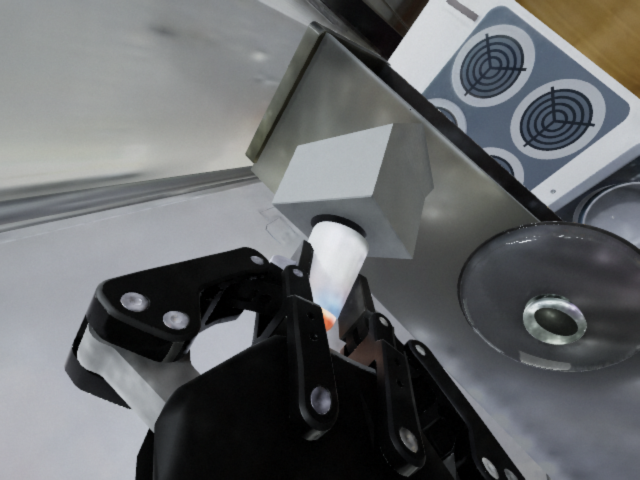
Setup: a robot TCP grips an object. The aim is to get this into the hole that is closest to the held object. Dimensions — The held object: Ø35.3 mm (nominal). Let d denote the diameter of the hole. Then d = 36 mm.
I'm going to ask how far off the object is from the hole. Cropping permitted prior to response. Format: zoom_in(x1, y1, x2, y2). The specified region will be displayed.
zoom_in(280, 170, 430, 320)
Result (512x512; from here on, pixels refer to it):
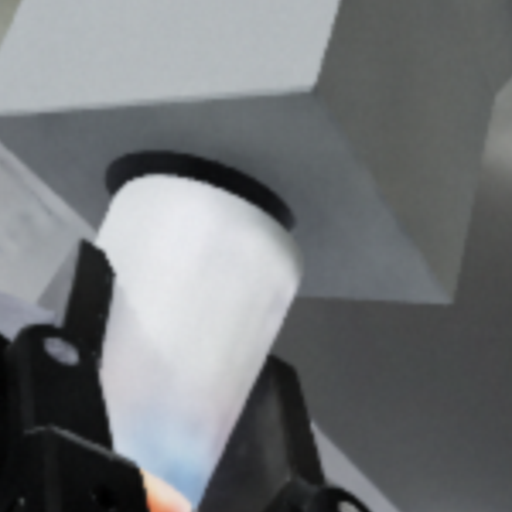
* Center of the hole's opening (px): [198, 206]
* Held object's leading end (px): [209, 232]
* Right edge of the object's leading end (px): [302, 271]
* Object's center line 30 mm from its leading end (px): [142, 385]
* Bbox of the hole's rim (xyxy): [105, 151, 296, 254]
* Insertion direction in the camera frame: [0.31, -0.87, 0.39]
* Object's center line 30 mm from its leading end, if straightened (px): [158, 392]
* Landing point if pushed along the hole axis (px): [218, 204]

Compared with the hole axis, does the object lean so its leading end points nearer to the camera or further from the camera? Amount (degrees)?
Further, 1°

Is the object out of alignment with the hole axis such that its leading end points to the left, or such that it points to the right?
Right

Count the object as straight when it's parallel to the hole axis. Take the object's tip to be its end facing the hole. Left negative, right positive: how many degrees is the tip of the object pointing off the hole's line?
5°

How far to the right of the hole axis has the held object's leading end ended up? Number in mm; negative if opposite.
3.2
